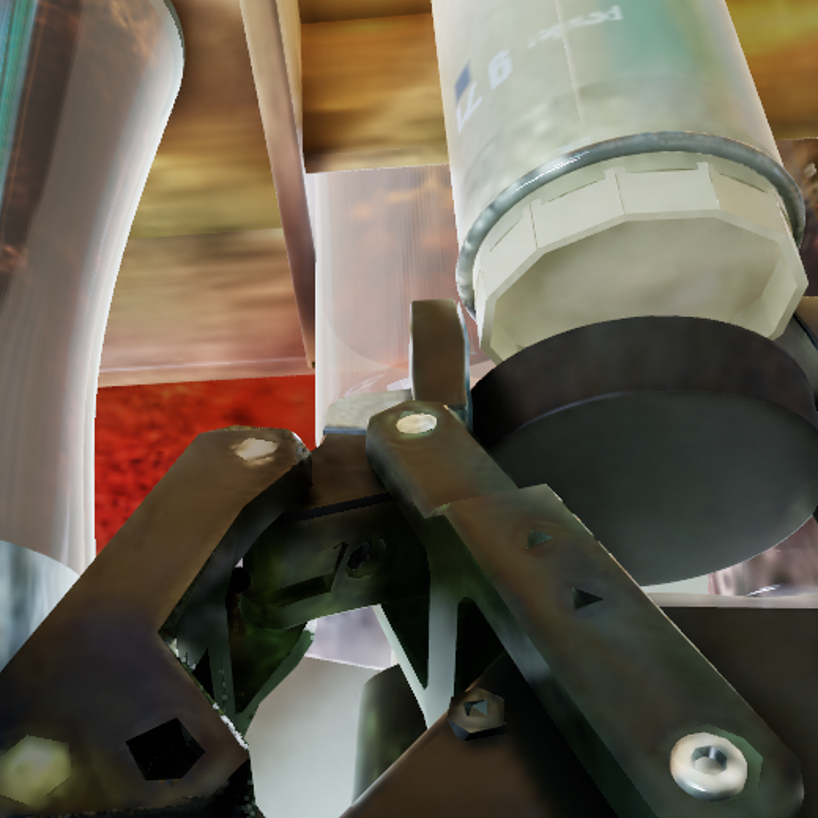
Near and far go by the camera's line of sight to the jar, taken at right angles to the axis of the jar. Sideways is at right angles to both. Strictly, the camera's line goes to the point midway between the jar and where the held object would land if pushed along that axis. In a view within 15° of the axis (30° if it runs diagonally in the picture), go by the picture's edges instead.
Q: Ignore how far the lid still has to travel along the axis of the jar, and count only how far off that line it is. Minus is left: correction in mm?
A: 5.0 mm

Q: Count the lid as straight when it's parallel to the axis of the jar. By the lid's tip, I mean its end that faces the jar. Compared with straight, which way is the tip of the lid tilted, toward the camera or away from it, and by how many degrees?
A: Away from the camera, 6°

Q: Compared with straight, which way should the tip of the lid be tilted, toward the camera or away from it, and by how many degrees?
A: Toward the camera, 6°

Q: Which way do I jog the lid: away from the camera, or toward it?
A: toward
